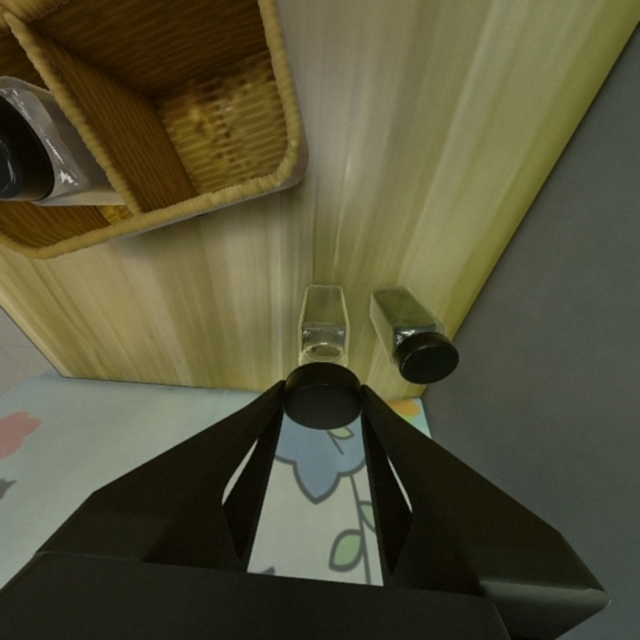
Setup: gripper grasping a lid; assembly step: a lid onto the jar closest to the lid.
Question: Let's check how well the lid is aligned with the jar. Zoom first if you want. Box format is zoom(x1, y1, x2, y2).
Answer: zoom(240, 270, 390, 420)
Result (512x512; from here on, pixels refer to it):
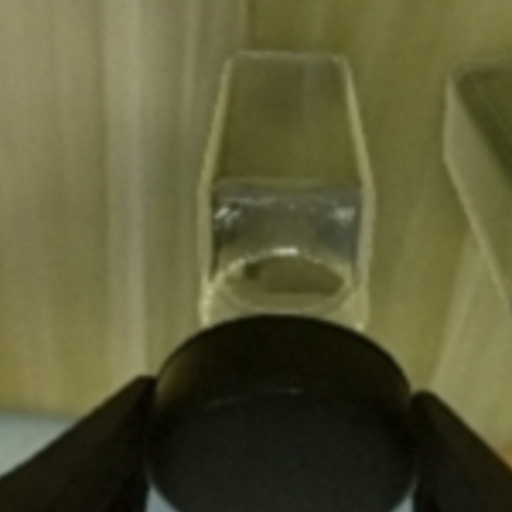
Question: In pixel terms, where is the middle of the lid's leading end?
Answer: (282, 404)
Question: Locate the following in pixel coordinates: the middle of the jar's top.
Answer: (284, 314)
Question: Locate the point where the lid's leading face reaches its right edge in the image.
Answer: (411, 409)
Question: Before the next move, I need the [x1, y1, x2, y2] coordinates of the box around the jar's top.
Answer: [197, 246, 370, 374]
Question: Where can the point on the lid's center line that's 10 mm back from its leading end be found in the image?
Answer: (280, 458)
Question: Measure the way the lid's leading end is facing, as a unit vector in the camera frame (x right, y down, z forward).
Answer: [0.04, -0.54, 0.84]
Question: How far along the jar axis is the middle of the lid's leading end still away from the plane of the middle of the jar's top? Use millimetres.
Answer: 31.6 mm
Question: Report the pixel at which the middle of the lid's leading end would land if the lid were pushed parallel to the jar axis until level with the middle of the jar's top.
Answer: (283, 280)
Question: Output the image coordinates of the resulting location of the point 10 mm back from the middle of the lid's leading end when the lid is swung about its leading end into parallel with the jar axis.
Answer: (281, 457)
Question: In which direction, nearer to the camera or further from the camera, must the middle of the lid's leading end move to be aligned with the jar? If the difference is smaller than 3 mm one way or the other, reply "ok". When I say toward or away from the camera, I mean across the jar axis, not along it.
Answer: Further
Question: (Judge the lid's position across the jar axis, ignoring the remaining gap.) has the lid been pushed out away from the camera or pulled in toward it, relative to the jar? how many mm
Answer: pulled in toward the camera, 9.9 mm
